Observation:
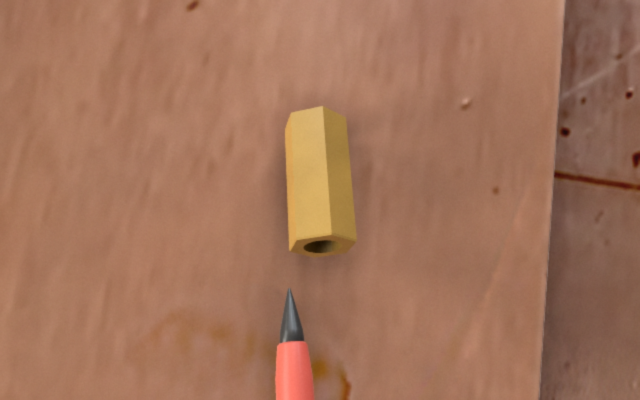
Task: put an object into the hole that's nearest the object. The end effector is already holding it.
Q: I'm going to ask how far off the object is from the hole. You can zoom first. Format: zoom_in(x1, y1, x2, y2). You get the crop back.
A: zoom_in(160, 160, 400, 400)
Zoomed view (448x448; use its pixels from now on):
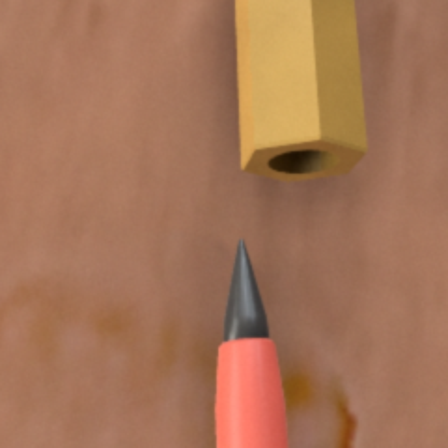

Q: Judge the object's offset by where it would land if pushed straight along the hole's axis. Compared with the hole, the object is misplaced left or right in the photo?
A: Left

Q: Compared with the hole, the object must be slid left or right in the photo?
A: Right

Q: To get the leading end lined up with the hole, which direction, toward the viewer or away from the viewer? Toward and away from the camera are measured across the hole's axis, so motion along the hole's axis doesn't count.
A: toward

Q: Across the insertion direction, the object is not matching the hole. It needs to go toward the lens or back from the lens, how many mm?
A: Toward the lens, 3 mm.

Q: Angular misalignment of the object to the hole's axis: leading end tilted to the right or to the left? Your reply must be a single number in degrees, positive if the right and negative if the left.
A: -1

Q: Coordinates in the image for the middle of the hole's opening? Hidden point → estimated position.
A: (303,162)

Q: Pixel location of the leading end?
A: (241,240)

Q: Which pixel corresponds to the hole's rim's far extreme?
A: (303,173)

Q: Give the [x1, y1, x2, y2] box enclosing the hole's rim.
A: [267, 149, 339, 173]

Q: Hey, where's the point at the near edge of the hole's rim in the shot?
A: (304,149)

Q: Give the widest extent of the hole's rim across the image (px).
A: 71

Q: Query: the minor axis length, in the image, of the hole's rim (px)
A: 23

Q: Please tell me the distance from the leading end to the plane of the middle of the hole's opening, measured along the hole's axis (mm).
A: 9

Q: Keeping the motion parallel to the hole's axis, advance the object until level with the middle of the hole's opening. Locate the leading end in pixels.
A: (238,173)

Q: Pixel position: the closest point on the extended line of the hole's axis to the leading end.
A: (307,229)

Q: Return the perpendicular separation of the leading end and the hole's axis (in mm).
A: 10
